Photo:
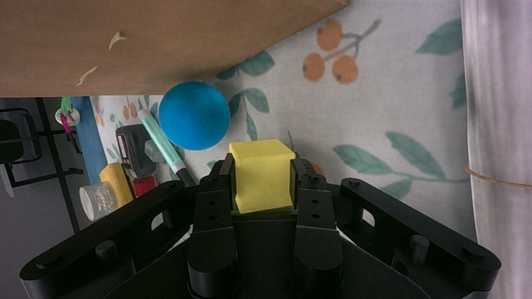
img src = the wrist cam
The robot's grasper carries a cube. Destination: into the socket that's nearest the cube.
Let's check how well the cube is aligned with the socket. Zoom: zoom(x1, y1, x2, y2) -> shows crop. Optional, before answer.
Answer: zoom(190, 90, 320, 220)
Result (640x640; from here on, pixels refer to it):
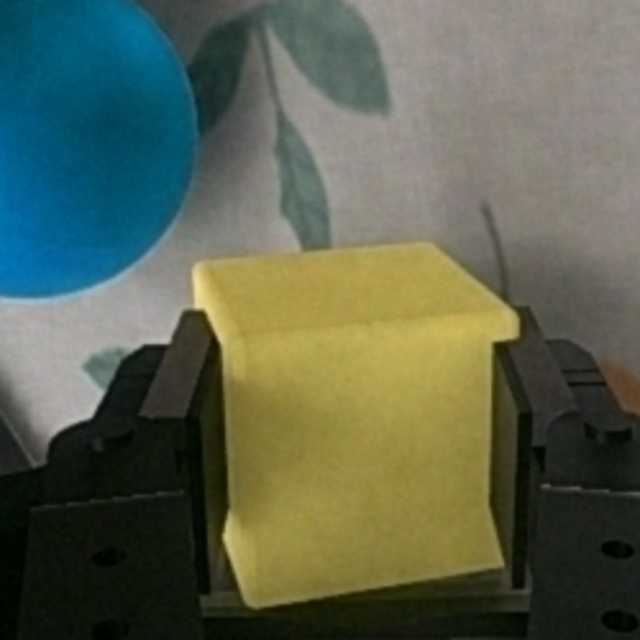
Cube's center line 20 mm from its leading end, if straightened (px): [348, 392]
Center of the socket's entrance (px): [348, 519]
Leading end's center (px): [349, 525]
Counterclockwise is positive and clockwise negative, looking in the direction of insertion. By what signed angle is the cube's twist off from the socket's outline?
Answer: +12°
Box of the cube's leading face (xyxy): [203, 456, 518, 615]
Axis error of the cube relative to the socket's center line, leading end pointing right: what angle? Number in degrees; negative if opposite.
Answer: 0
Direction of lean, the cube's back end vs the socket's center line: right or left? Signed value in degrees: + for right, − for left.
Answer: 0
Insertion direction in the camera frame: [0.00, 0.96, 0.26]
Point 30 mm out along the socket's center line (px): [347, 322]
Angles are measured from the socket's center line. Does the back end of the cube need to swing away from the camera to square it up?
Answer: Yes
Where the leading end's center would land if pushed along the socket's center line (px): [349, 533]
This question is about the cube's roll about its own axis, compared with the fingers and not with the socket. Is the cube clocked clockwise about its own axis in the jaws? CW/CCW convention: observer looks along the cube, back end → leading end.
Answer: No
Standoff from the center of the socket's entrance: 1.3 mm
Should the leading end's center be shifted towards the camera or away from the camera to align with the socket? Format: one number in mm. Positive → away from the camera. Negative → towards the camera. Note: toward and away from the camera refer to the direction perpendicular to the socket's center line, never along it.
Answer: 4.6
